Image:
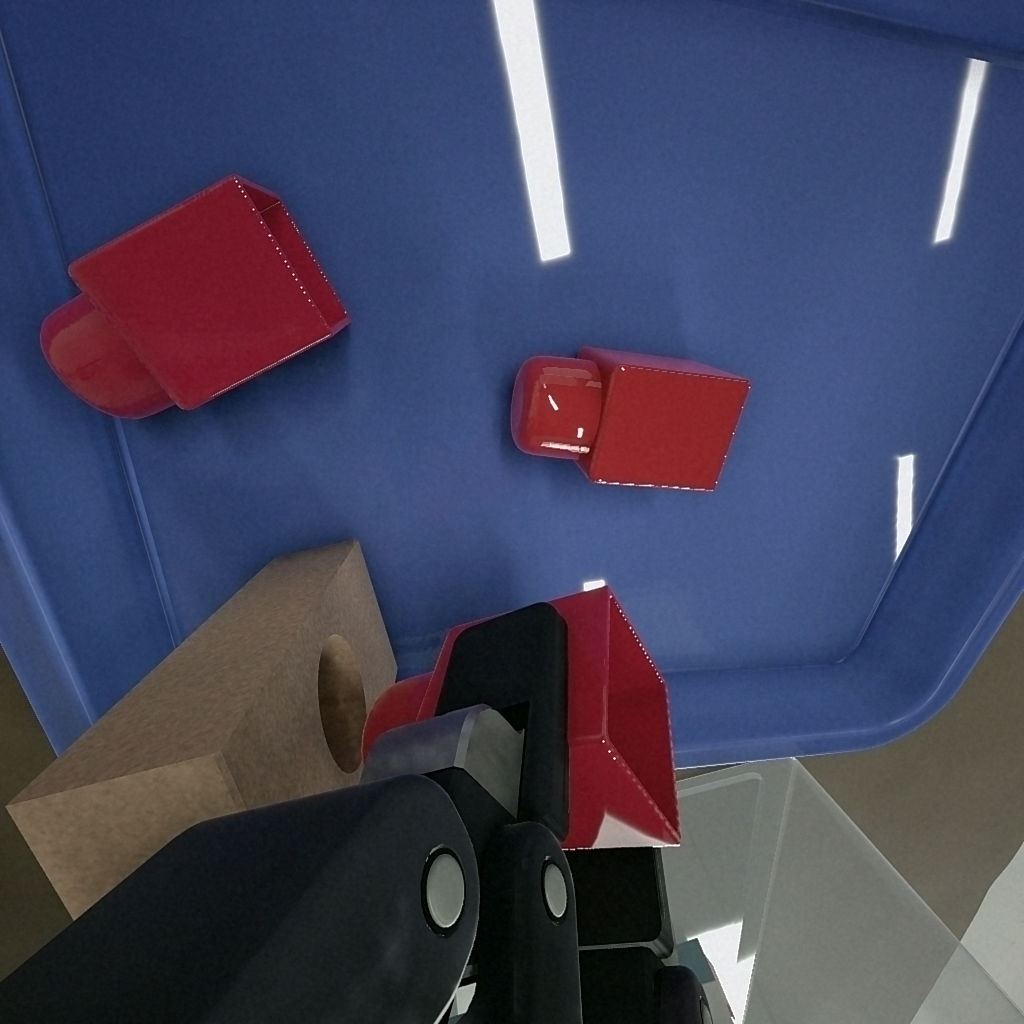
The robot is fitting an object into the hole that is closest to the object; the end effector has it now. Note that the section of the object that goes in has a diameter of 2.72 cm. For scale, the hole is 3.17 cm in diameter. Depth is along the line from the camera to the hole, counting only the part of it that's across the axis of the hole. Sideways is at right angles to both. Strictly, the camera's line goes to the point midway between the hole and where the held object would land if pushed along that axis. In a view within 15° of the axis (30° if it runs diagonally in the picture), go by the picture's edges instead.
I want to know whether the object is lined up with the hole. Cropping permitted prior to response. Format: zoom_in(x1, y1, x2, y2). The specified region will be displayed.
zoom_in(170, 514, 680, 1024)
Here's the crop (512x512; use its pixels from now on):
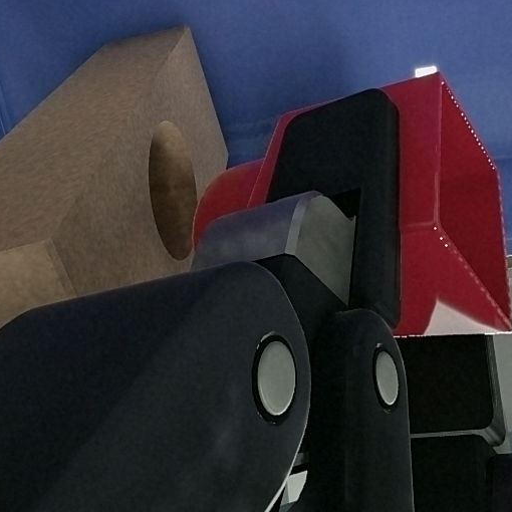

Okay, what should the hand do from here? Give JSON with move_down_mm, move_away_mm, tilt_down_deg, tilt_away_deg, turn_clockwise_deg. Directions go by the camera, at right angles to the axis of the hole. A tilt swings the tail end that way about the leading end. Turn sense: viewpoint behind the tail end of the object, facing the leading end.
{"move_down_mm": -12.2, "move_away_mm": 5.5, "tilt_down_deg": -2, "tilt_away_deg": 29, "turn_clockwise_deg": 0}

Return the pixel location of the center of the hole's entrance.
(175, 187)

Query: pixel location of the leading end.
(227, 232)

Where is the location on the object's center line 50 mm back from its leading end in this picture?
(437, 198)

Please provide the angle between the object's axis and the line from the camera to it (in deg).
47°

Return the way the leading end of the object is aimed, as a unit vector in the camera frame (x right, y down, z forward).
[-0.85, 0.32, 0.41]

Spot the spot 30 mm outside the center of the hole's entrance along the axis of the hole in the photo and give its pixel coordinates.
(298, 156)

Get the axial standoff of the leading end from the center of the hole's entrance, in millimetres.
12.0 mm

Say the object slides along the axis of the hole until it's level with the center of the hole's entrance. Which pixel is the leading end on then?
(173, 246)

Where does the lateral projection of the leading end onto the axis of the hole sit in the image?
(225, 175)

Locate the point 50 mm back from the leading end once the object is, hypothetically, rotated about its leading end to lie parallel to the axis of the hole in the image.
(443, 176)

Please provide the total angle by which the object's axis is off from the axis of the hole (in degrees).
29°
